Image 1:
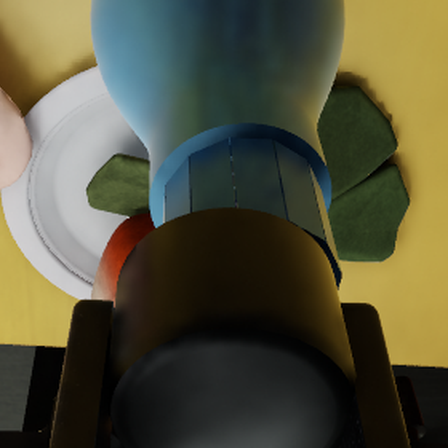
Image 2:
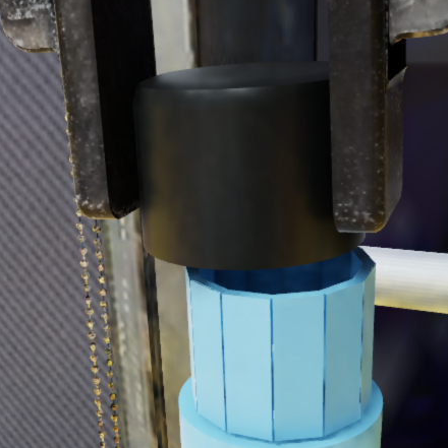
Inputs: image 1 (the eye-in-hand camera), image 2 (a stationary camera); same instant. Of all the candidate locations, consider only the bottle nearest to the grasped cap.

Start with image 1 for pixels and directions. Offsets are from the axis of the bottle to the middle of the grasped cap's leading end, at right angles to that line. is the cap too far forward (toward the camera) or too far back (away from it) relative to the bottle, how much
too far forward, 2.0 mm

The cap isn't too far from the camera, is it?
No, it isn't.

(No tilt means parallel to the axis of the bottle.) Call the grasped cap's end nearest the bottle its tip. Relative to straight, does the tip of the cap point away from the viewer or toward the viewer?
away

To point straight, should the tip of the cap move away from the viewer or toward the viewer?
toward

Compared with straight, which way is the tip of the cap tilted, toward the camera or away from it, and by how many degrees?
Away from the camera, 3.2°

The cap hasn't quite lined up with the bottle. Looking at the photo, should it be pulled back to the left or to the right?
It should be pulled back to the right.

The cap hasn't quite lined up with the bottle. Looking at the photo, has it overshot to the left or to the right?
It has overshot to the left.

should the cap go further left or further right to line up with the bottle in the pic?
further right
